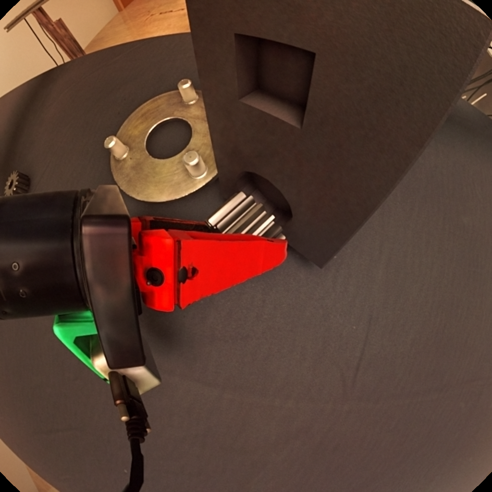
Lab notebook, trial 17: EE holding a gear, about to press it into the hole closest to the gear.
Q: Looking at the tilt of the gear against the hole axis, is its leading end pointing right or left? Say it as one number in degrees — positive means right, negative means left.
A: +3.6
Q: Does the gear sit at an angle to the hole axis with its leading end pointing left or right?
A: right
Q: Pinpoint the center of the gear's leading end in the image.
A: (259, 219)
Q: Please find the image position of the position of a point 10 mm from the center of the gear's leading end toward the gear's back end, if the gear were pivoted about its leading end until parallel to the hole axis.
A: (248, 230)
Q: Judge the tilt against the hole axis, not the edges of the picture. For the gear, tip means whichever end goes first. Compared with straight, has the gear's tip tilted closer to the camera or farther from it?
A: Closer to the camera.
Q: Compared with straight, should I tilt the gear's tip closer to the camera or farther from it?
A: Farther from the camera.
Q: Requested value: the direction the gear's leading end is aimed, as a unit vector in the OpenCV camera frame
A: [0.70, -0.68, 0.21]
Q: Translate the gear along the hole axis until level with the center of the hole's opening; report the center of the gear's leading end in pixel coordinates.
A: (268, 209)
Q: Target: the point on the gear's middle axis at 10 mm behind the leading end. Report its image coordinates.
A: (247, 230)
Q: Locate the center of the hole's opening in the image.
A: (263, 199)
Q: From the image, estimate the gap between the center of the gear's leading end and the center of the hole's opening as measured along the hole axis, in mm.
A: 9.3
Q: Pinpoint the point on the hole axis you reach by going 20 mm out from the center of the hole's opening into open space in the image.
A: (241, 222)
